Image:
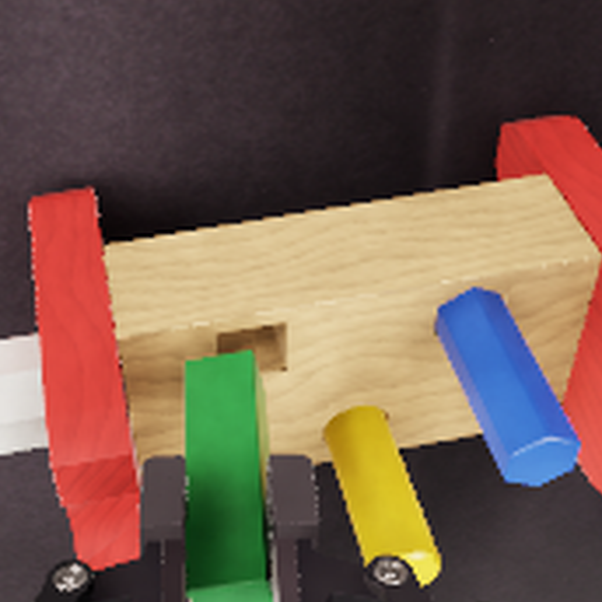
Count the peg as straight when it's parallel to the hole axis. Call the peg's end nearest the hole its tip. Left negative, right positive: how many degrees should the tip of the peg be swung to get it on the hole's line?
-9°
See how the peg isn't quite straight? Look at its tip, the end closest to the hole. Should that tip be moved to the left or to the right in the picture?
Left
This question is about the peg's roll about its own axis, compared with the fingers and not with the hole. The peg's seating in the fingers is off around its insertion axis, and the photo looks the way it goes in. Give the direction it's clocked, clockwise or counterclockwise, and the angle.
counterclockwise, 13°
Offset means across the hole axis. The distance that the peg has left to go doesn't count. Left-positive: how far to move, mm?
-7 mm
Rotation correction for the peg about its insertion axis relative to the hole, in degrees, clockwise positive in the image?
+10
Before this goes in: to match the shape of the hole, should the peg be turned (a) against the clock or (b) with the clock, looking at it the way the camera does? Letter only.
b
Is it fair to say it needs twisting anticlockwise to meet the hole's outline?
No
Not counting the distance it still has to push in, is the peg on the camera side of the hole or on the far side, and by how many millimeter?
On the camera side, 3 mm.
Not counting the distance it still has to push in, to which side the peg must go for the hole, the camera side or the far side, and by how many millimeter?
To the far side, 3 mm.
